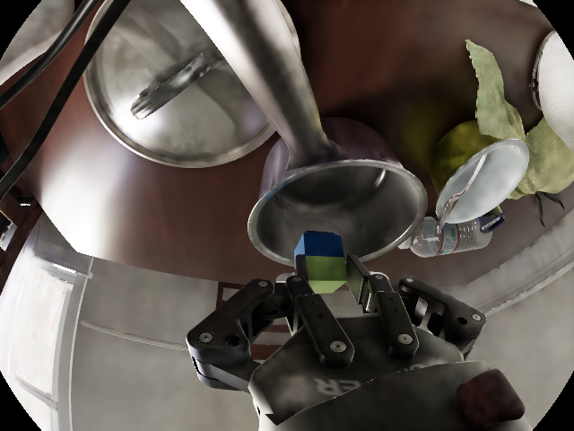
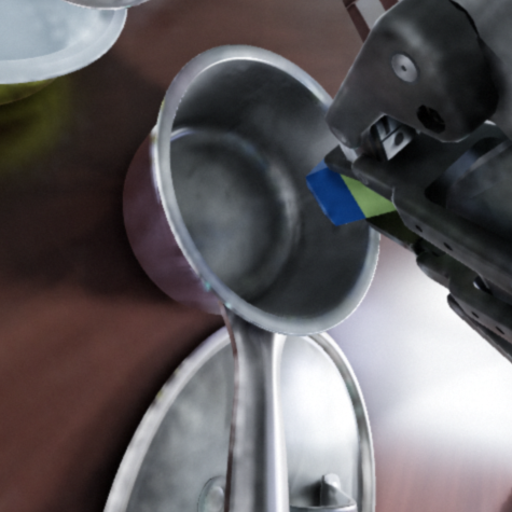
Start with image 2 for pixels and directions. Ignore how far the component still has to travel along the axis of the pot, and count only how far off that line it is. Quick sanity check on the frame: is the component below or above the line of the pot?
Below
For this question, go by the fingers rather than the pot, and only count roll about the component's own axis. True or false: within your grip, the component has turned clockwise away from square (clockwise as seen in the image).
True
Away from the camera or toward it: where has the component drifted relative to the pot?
Away from it
